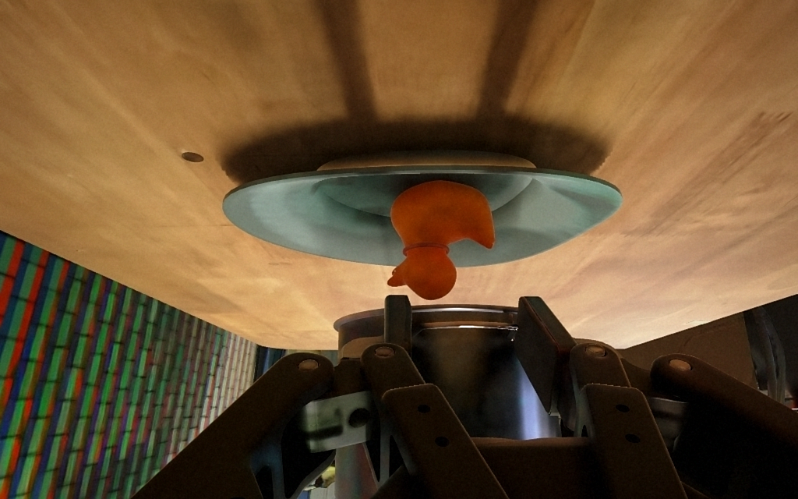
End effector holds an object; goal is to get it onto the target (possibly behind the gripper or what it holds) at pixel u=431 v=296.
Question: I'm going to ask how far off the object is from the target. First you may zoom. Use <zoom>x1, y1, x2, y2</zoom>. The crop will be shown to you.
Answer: <zoom>230, 129, 600, 499</zoom>
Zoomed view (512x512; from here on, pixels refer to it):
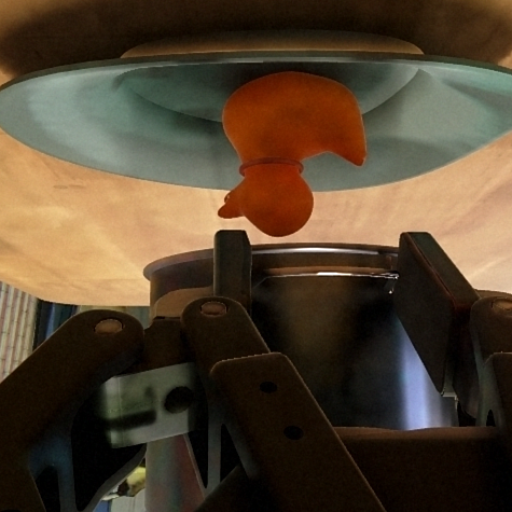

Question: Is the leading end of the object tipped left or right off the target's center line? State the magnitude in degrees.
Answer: 0.3° left

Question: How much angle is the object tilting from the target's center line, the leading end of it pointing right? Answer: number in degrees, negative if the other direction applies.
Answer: -0.3

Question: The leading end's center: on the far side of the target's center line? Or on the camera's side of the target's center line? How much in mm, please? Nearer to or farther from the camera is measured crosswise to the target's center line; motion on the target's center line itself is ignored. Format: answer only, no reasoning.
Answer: 2.1 mm to the camera's side

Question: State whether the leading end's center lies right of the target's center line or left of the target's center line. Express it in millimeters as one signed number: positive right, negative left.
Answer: +4.8

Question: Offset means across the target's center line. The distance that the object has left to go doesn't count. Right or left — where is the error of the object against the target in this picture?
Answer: Right

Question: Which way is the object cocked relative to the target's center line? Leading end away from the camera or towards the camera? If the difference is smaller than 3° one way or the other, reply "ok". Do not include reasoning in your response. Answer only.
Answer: ok

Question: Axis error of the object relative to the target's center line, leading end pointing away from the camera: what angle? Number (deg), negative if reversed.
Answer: -0.8
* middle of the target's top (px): (278,232)
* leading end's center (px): (294,270)
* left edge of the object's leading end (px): (144,273)
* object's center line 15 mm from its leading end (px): (296,318)
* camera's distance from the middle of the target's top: 22.8 cm
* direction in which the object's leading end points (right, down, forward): [-0.01, -0.95, 0.30]
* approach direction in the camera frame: [0.00, -0.95, 0.31]
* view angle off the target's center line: 77.1°
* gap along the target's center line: 12.9 mm
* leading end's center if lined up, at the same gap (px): (279,272)
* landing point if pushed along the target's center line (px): (293,230)
